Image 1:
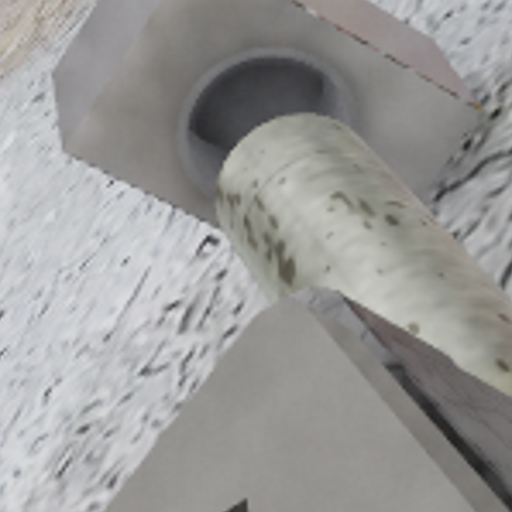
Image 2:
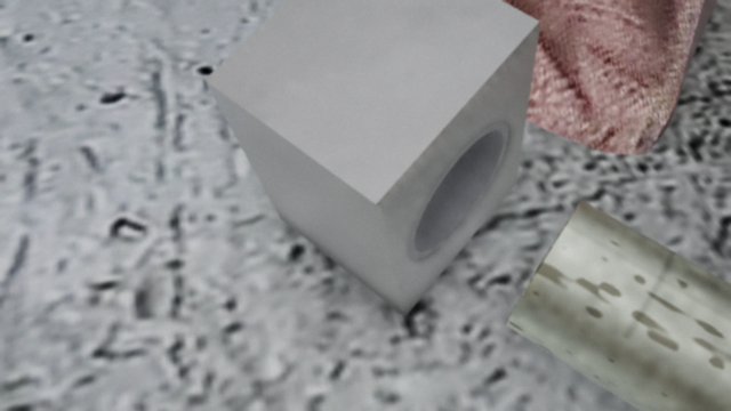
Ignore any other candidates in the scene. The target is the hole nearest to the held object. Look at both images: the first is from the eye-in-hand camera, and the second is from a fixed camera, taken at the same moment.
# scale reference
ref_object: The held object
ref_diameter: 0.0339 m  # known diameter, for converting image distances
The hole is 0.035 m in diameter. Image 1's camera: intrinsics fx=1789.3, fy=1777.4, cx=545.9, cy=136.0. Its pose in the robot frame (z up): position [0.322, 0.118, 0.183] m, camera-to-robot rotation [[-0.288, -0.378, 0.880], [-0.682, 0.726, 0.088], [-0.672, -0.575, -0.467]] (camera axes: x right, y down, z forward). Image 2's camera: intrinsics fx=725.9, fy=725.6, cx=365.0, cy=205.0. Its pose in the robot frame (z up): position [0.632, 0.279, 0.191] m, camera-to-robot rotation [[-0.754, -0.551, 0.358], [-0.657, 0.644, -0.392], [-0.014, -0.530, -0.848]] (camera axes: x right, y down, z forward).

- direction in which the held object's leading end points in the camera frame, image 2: [-0.82, -0.51, 0.26]
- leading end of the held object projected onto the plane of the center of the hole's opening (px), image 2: (456, 202)

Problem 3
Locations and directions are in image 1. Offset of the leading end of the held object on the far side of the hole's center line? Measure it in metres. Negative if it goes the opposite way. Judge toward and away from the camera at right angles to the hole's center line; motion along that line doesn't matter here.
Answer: 0.0034
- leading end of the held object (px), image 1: (297, 191)
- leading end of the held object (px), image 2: (543, 262)
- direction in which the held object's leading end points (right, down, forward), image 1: [-0.40, -0.33, 0.85]
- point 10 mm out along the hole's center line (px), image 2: (493, 215)
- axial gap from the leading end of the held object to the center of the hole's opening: 0.0254 m
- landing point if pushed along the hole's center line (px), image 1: (277, 144)

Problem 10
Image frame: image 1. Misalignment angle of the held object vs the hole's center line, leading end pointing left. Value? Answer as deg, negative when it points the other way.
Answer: 7
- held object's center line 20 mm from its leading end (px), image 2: (621, 309)
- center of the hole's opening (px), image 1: (269, 132)
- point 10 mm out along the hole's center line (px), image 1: (276, 149)
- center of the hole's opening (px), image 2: (460, 192)
